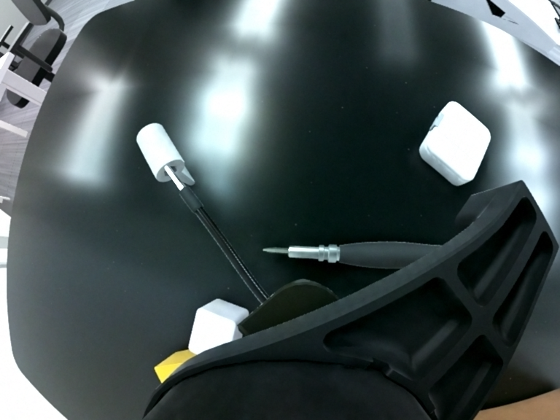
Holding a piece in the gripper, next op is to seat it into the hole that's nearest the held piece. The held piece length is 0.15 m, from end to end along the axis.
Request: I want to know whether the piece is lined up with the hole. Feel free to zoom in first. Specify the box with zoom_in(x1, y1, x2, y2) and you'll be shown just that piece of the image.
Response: zoom_in(110, 130, 210, 230)
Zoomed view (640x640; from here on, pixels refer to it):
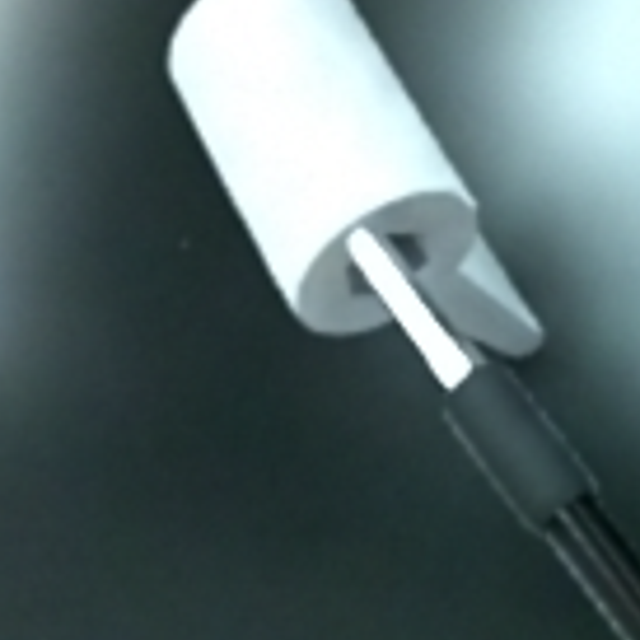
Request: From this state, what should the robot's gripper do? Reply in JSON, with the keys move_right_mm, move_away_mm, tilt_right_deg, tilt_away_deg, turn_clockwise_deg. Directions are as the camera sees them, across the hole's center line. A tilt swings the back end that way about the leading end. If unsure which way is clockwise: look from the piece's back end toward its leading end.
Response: {"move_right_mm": 1.0, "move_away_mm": 7.7, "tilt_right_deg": -4, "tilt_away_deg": 2, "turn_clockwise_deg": 0}
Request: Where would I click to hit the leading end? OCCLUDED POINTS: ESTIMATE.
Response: (360, 237)
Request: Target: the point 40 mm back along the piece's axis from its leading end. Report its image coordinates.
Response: (592, 554)
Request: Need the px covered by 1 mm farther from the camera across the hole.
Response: 5.2
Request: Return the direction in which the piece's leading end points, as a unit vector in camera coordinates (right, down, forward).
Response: [-0.66, -0.73, 0.19]
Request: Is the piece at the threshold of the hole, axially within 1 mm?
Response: Yes
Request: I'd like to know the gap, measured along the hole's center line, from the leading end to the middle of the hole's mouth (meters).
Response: 0.0005 m
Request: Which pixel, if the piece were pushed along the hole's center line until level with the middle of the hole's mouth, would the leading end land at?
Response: (358, 233)
